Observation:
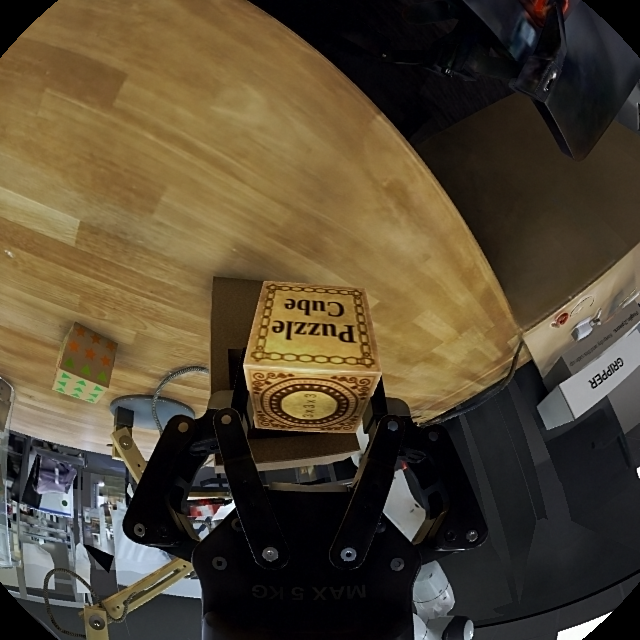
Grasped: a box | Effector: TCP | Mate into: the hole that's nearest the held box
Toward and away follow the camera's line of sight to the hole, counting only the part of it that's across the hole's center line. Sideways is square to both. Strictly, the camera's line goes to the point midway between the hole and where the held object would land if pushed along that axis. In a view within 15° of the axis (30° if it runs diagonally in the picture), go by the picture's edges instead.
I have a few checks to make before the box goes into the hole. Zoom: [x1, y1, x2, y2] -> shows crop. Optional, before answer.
[180, 200, 470, 490]
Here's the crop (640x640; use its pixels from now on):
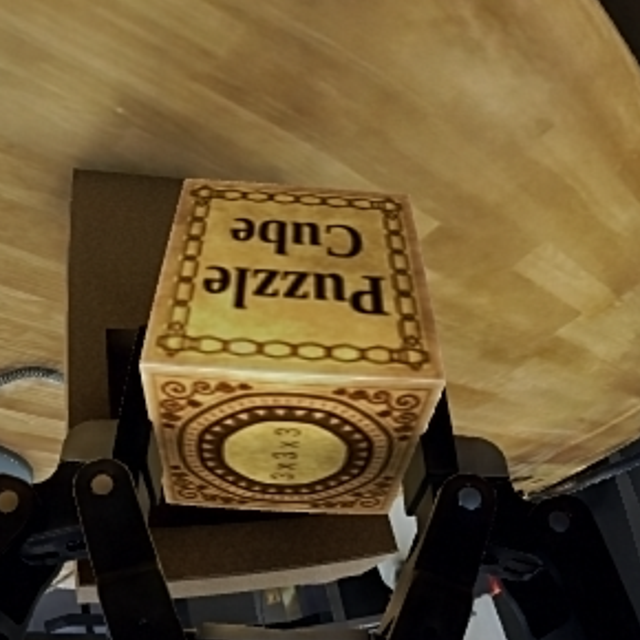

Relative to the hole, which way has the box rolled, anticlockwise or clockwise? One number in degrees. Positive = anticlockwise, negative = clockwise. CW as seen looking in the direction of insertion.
-14

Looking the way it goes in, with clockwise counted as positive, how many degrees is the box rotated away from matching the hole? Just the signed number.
+14

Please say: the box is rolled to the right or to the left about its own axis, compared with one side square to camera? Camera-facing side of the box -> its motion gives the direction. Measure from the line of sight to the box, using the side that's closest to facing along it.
Right

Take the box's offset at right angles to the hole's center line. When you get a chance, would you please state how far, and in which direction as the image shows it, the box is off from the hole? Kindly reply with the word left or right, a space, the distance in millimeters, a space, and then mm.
right 15.7 mm

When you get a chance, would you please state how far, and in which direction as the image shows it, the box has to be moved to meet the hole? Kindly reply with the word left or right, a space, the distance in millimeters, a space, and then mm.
left 15.7 mm

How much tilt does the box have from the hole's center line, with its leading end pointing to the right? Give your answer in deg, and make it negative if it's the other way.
16

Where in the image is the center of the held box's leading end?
[280, 416]

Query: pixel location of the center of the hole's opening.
[213, 420]

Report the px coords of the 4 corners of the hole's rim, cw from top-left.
[105, 328], [288, 333], [331, 513], [119, 529]

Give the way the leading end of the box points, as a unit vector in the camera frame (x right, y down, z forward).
[-0.09, 0.74, 0.67]

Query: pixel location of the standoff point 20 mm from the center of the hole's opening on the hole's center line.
[230, 388]

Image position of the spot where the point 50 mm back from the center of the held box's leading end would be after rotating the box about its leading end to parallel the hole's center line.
[350, 314]

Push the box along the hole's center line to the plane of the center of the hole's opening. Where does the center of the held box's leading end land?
[269, 432]

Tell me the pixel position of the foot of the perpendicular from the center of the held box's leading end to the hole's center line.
[222, 403]
